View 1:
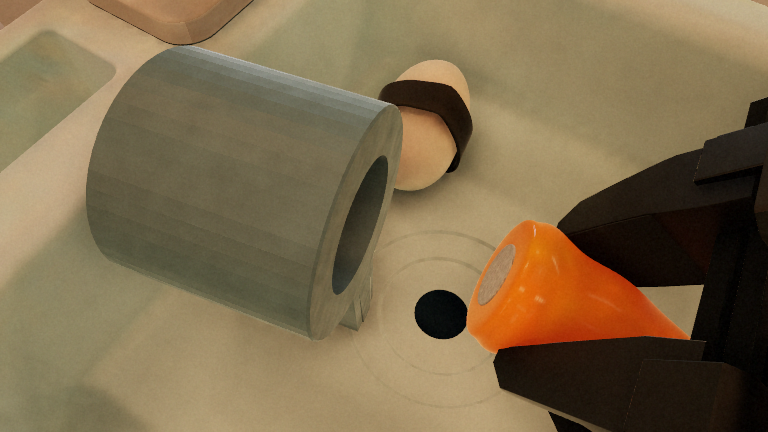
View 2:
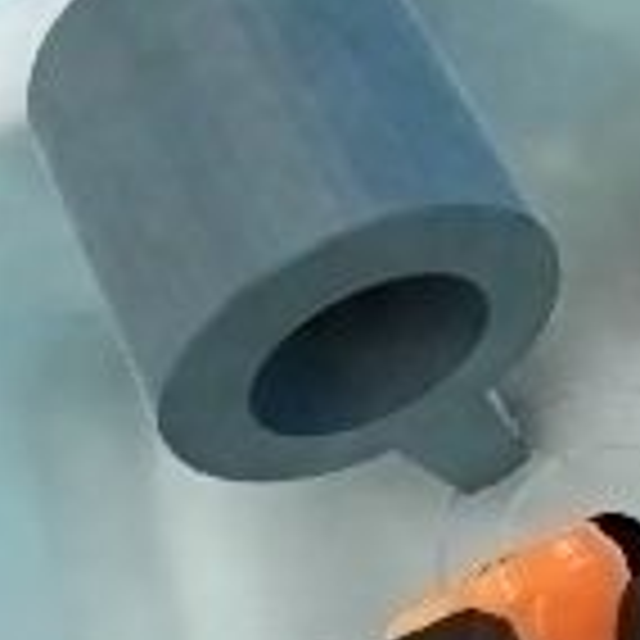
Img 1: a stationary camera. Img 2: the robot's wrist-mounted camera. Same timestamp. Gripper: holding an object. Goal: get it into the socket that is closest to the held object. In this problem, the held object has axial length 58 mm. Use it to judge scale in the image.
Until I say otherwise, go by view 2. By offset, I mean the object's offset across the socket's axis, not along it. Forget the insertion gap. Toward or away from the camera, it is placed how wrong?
Too far away from the camera

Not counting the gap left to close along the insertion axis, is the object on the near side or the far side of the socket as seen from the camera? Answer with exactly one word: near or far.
far

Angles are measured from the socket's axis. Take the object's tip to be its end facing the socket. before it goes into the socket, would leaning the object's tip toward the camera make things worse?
yes

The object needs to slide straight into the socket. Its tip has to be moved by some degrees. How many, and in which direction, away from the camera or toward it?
16 degrees, away from the camera.

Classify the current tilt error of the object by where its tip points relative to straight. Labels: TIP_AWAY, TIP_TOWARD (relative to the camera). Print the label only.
TIP_TOWARD
